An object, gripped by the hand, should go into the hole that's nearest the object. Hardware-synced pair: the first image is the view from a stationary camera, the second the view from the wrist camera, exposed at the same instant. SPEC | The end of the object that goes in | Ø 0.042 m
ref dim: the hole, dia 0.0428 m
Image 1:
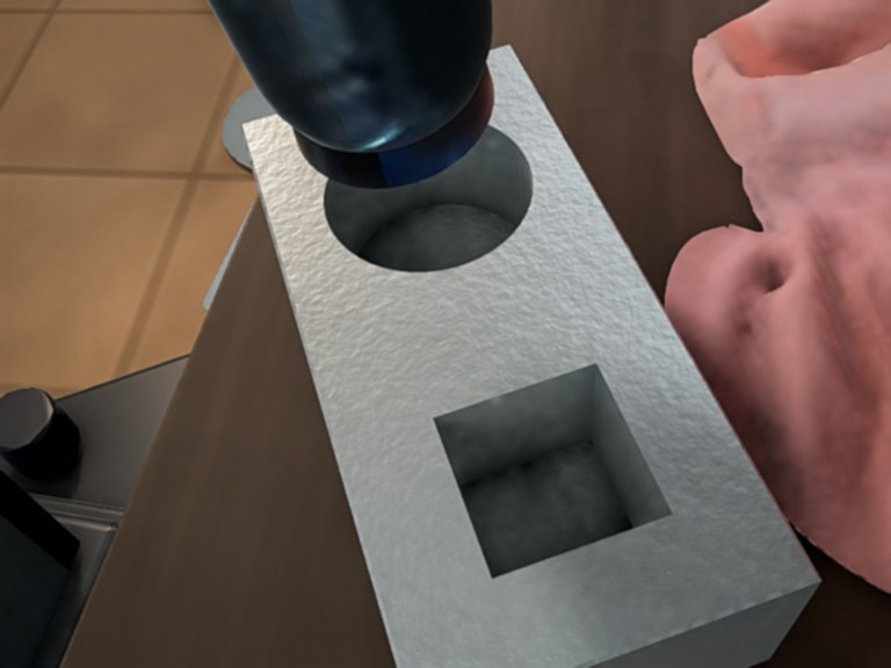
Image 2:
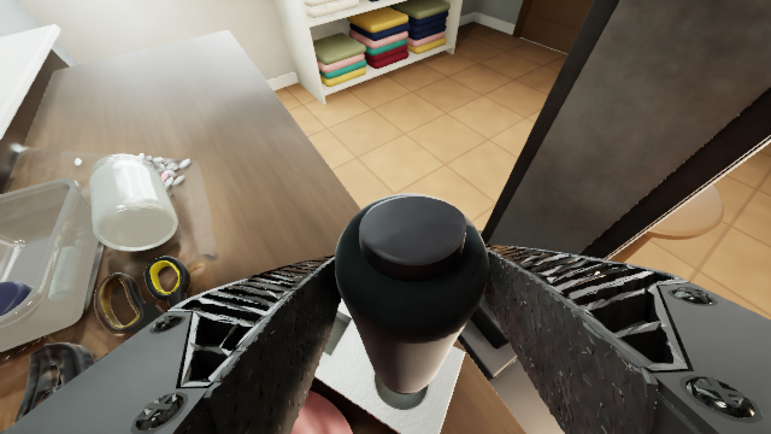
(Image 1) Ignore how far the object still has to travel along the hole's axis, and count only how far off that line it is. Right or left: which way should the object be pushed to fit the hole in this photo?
It should be pushed to the right.

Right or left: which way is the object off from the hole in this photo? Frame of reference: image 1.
It's off to the left.

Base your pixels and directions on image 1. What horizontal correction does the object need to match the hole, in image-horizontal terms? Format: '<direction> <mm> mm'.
right 4 mm

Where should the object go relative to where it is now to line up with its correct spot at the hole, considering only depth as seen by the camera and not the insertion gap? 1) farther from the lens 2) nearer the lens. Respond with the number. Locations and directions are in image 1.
1

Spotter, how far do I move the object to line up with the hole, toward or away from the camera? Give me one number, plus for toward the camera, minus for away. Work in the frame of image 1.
-1 mm

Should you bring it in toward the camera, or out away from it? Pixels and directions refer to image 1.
Out away from it

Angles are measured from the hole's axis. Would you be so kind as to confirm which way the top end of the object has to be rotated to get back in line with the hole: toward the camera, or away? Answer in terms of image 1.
Away

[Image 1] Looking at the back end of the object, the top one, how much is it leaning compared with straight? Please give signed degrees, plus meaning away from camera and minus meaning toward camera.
-4°

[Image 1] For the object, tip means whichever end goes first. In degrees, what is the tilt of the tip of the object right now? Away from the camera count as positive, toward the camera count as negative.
+4°

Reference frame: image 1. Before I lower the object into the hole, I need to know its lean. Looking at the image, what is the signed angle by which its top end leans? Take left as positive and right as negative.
5°

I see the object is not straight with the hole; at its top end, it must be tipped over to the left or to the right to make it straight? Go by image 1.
It must be tipped to the right.

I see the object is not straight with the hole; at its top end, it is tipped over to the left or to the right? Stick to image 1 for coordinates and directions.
It is tipped to the left.
